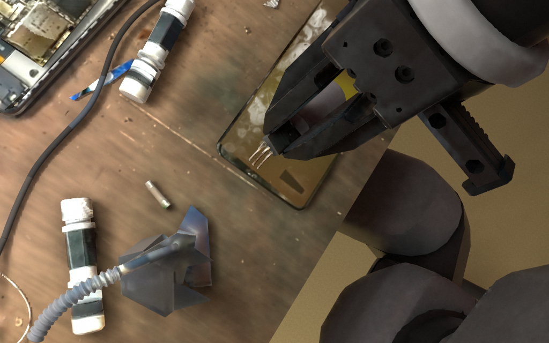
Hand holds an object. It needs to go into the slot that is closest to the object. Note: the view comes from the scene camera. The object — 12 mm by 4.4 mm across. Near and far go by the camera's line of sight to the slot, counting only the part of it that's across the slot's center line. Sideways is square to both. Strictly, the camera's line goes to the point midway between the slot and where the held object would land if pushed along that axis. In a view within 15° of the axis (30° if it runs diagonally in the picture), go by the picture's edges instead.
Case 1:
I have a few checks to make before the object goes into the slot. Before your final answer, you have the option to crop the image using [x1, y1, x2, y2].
[220, 90, 320, 190]
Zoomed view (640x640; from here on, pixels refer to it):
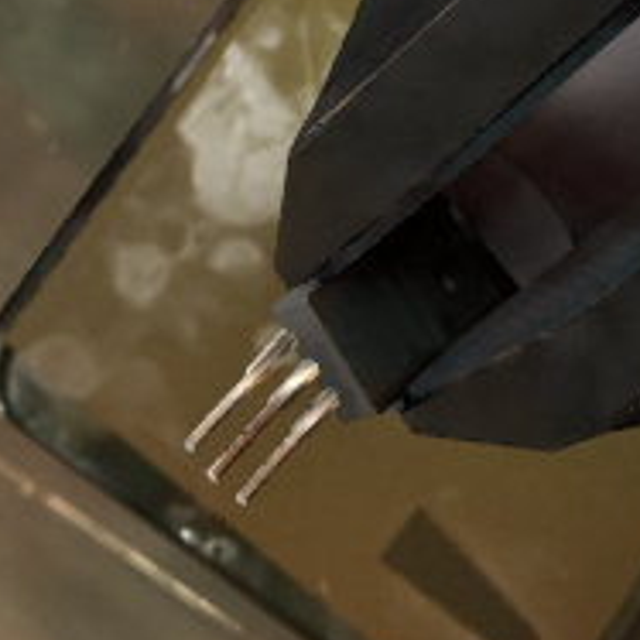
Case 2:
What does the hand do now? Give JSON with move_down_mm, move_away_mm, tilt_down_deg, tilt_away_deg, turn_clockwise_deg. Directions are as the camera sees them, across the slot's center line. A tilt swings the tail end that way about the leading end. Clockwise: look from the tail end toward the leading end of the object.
{"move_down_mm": 0.2, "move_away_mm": -0.2, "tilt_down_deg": 0, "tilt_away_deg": 0, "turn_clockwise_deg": -13}
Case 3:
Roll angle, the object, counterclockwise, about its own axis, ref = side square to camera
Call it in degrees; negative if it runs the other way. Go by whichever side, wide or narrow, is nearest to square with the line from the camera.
-18
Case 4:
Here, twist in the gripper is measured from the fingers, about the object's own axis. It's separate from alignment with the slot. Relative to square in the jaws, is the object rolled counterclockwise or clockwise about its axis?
Clockwise
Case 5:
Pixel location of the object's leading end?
(454,254)
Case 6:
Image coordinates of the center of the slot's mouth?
(462,250)
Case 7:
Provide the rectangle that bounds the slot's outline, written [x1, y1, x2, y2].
[395, 176, 530, 322]
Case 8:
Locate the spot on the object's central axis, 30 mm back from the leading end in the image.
(225,465)
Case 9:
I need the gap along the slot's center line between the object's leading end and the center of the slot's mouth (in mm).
0.7 mm
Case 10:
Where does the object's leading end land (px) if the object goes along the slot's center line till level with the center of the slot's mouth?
(459,249)
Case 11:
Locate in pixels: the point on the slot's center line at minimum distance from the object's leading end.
(457,255)
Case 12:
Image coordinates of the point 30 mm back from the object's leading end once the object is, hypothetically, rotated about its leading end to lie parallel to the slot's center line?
(227,467)
